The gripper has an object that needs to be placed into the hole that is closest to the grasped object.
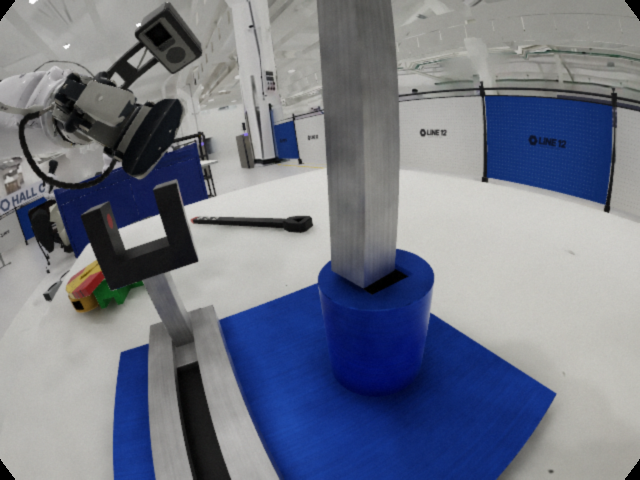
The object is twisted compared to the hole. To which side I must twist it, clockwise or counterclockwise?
Clockwise
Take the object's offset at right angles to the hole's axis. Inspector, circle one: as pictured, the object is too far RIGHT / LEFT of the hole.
Left
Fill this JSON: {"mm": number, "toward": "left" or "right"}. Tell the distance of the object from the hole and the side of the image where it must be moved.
{"mm": 4, "toward": "right"}
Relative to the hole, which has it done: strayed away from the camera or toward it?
toward
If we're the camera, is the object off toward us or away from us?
toward us
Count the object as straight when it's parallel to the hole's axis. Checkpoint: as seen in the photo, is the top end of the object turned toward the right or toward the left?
right
